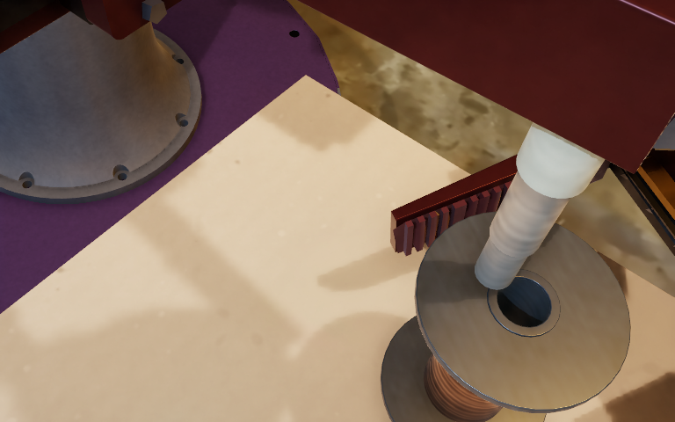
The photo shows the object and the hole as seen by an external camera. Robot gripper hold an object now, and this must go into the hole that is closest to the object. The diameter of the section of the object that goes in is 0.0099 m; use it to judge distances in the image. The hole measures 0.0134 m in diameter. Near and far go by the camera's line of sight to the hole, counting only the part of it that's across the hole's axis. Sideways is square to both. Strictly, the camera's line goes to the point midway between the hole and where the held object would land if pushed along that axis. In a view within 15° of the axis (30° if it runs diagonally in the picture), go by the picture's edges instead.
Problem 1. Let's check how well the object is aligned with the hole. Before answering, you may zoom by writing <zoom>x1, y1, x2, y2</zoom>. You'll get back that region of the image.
<zoom>370, 150, 580, 360</zoom>
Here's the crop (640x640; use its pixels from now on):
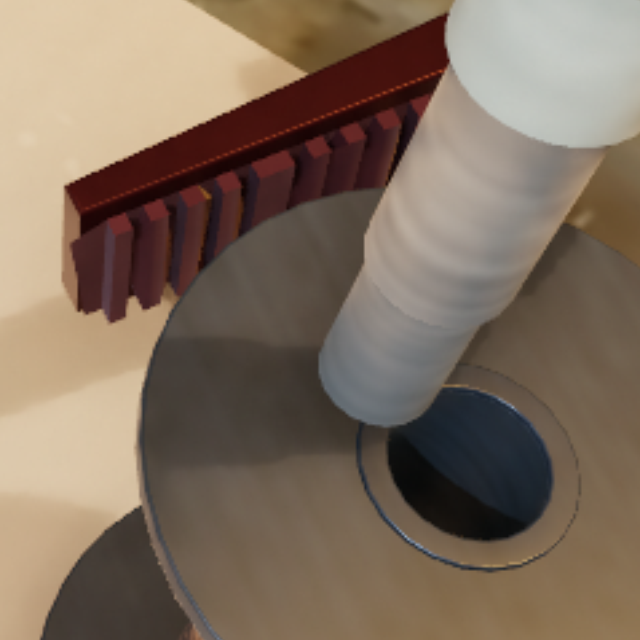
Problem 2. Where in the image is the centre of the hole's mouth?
[469, 462]
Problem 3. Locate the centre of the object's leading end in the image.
[374, 378]
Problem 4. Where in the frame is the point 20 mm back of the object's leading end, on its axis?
[445, 252]
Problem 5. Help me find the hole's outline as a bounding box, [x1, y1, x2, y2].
[389, 388, 550, 538]
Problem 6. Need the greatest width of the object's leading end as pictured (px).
122
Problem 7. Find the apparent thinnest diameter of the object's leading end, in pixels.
99
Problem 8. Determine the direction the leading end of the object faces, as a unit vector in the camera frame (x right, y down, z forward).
[-0.08, 0.55, 0.83]
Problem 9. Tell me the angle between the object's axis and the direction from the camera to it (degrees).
33.0
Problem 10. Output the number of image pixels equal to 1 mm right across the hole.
12.5
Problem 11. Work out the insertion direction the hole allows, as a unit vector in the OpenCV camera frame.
[-0.09, 0.54, 0.84]
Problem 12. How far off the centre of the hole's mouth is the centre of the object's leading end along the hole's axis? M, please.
0.0029 m
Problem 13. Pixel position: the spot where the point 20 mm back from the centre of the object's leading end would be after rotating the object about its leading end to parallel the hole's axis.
[447, 254]
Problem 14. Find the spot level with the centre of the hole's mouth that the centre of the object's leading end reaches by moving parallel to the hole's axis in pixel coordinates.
[364, 394]
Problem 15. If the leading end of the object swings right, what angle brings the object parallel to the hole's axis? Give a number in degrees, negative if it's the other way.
-0.7
